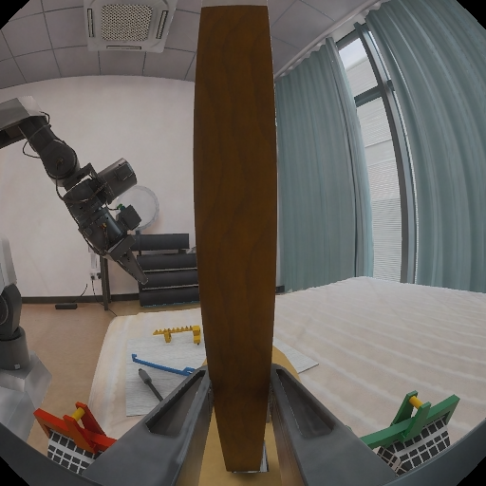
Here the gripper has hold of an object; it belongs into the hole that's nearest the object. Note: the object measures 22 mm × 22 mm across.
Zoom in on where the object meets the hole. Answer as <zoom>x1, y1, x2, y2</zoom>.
<zoom>180, 366, 300, 486</zoom>
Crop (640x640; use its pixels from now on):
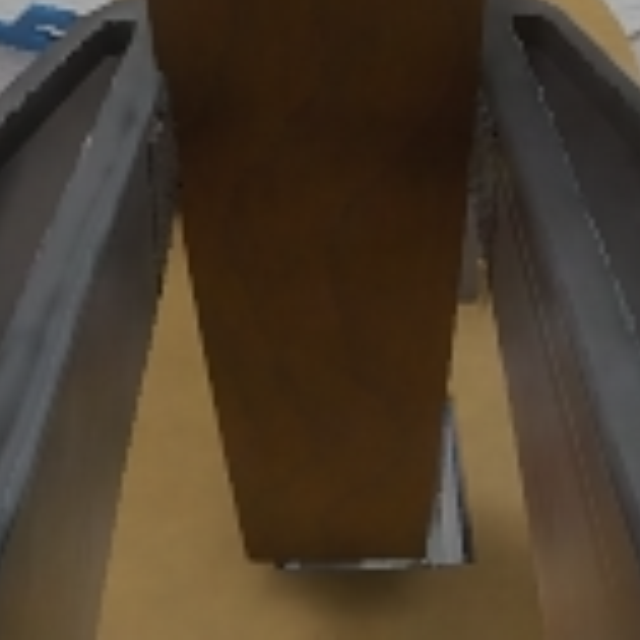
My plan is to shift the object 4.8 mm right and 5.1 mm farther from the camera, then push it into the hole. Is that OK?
No. Swing the object's rear end 10° farther from the camera, pivoting on its bottom. Then make that move, and guide it straight in.
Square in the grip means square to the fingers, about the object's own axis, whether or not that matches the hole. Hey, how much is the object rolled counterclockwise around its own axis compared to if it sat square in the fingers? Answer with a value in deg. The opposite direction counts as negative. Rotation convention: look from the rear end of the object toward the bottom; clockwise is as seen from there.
0
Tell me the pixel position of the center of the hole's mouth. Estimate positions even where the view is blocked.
x=371, y=479
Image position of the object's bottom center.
x=335, y=497
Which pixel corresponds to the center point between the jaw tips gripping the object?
x=320, y=42
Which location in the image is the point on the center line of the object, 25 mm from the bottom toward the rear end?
x=333, y=425
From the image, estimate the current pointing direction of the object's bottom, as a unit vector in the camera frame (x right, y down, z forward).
[0.01, 0.98, 0.21]
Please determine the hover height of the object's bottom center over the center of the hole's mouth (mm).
3.2
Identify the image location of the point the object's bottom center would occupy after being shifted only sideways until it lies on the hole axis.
x=371, y=468
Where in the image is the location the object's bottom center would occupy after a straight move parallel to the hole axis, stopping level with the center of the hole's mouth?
x=336, y=508
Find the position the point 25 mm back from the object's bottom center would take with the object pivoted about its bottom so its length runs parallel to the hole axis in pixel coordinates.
x=330, y=396
